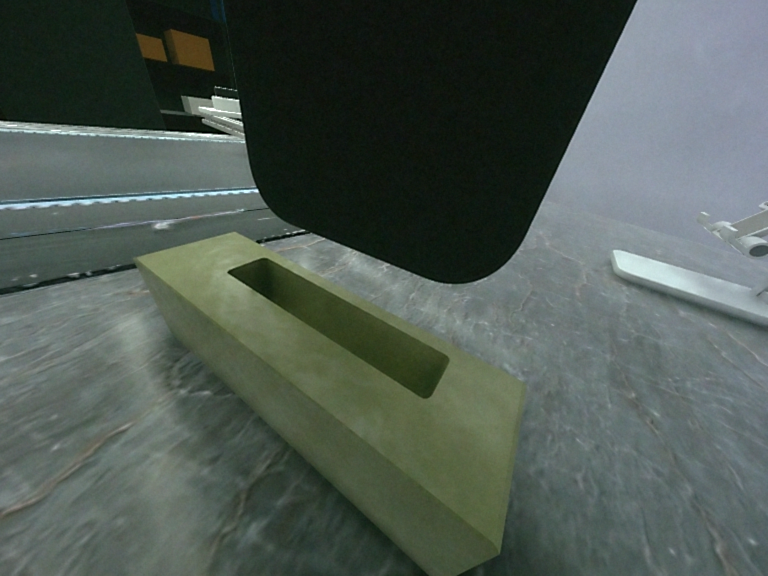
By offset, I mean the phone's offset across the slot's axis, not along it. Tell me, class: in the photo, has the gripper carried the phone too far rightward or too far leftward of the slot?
It has carried it too far rightward.
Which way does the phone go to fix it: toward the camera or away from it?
Toward the camera, 3.8 mm.
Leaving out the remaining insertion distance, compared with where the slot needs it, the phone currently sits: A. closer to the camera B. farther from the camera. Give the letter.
B
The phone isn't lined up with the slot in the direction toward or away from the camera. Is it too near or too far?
Too far
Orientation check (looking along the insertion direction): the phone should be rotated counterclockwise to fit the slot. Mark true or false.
False
